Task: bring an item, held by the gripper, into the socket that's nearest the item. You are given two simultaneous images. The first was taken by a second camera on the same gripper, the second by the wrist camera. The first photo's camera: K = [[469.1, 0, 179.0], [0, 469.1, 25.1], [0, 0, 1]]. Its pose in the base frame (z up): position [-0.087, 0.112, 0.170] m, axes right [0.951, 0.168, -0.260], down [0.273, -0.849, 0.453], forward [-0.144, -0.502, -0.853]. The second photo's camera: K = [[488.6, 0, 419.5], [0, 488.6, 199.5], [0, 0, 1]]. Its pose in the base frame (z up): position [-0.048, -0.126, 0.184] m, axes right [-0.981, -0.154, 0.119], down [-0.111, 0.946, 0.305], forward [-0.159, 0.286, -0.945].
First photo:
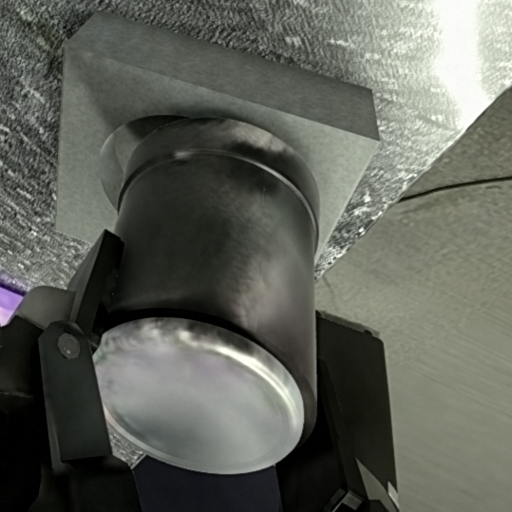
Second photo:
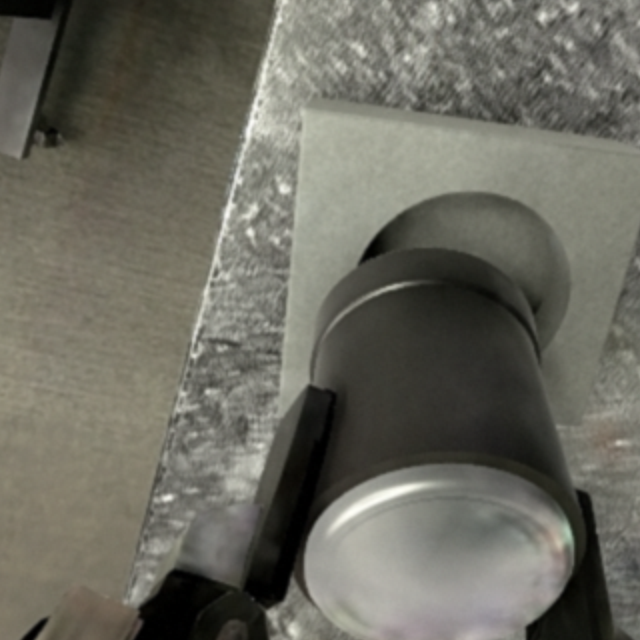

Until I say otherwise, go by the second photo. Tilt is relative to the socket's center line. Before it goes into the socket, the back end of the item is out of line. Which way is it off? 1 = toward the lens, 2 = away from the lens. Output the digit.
2
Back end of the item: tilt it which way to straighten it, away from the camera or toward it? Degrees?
Toward the camera, 4°
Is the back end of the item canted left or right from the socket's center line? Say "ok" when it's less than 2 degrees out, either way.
left
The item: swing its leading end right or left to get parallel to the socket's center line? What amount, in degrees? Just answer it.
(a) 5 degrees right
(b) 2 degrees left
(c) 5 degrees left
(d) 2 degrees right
c
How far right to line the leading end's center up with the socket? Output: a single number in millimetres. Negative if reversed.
17.6
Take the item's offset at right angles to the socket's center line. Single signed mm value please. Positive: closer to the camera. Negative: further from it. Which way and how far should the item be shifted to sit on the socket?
6.4
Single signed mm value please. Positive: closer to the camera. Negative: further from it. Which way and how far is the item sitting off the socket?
-6.4
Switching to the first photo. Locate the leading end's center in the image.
[218, 198]
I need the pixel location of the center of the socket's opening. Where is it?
[185, 190]
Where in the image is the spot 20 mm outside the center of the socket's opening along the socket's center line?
[173, 229]
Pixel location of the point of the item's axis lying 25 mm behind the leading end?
[210, 251]
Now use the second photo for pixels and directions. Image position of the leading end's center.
[424, 344]
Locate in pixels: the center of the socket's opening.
[463, 298]
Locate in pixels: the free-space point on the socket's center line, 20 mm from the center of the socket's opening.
[476, 329]
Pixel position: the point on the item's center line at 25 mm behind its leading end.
[429, 401]
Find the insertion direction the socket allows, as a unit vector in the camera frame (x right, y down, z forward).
[-0.12, -0.31, 0.94]
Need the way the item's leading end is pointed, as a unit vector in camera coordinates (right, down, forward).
[-0.04, -0.39, 0.92]
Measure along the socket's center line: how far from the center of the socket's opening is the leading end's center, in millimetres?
10.0 mm
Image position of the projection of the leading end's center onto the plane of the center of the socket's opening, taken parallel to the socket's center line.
[420, 328]
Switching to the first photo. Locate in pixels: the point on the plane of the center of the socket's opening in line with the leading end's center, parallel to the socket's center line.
[223, 179]
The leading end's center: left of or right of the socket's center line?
right
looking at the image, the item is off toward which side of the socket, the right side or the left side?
the right side
